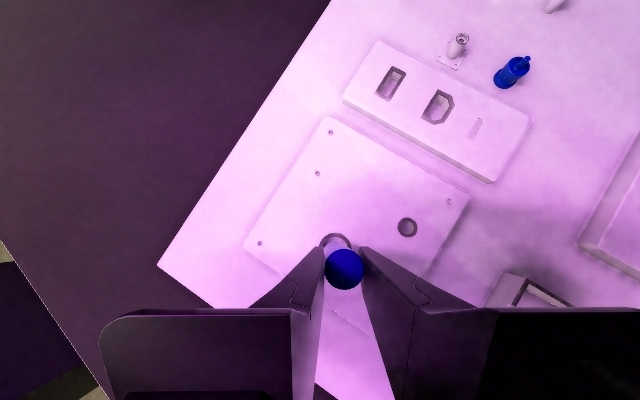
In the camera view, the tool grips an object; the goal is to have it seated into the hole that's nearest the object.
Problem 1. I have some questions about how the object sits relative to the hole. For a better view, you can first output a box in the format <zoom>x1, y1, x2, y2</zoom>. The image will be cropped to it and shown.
<zoom>270, 210, 370, 310</zoom>
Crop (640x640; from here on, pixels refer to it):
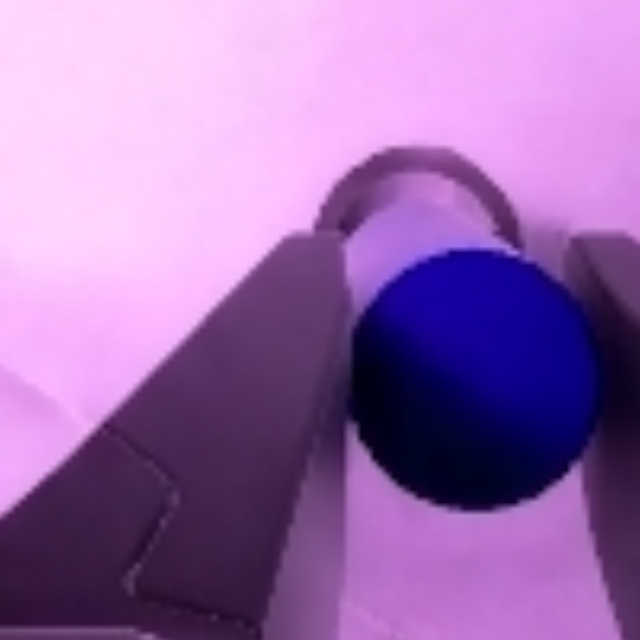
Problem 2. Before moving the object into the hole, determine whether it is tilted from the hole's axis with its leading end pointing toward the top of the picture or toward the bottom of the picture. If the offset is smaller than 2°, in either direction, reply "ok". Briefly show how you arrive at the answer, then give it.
Leading end at (420, 286)
30 mm back along its center line: (448, 334)
If it were straight, that would be at (414, 336)
The difference has a component of 2.1 px toward the top of the picture
At about 13.72 px/mm, that's 2.1 / 13.72 = 0.2 mm
Its back end leans asin(0.2 / 30) = 0° that way
Answer: ok
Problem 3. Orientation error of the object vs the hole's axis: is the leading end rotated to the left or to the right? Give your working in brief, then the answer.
Leading end at (420, 286)
30 mm back along its center line: (448, 334)
If it were straight, that would be at (414, 336)
The difference has a component of 34.5 px to the right
At about 13.46 px/mm, that's 34.5 / 13.46 = 2.6 mm
Its back end leans asin(2.6 / 30) = 5° that way, so its leading end points to the left
Answer: left
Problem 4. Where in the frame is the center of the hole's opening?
(416, 255)
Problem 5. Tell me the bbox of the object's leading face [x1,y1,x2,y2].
[335, 200, 505, 373]
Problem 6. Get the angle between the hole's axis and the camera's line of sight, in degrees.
6
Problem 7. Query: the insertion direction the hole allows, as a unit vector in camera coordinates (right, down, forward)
[0.08, 0.11, 0.99]
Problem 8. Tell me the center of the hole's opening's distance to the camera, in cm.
16.0 cm
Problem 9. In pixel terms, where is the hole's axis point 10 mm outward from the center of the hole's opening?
(414, 265)
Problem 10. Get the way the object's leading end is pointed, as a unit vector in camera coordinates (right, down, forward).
[-0.01, 0.11, 0.99]
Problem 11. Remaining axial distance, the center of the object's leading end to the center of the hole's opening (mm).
Unclear from nearly end-on: probably 3 to 20 mm. A side view would help.
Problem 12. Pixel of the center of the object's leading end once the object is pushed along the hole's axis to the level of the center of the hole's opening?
(422, 271)
